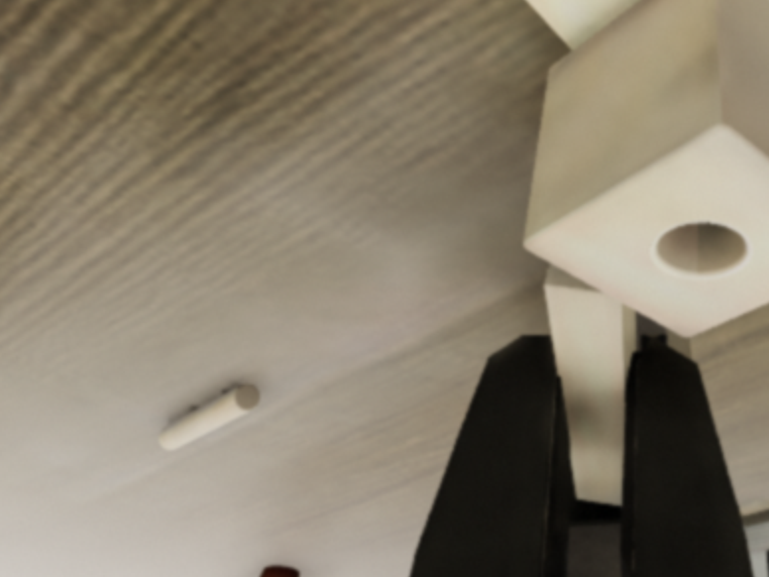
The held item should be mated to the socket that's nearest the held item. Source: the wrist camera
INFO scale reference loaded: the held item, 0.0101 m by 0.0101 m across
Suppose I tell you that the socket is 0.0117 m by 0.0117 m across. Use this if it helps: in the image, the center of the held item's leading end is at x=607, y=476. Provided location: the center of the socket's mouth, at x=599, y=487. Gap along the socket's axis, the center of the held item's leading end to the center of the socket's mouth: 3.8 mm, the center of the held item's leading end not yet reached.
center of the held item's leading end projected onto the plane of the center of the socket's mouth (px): x=613, y=483

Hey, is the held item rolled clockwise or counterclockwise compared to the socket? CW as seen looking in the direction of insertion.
clockwise

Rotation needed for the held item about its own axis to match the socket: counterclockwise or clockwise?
counterclockwise

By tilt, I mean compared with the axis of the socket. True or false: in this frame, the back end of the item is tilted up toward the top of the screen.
True

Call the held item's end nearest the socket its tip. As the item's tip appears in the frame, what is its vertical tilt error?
Tip tilted down
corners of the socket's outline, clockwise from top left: x=572, y=459, x=629, y=454, x=627, y=517, x=567, y=521

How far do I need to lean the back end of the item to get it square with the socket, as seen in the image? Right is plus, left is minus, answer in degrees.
-13°
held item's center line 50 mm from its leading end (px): x=596, y=335

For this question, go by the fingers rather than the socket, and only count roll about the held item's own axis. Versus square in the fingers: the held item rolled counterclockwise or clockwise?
clockwise
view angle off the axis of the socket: 26°
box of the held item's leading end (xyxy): [575, 446, 638, 507]
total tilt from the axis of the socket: 13°
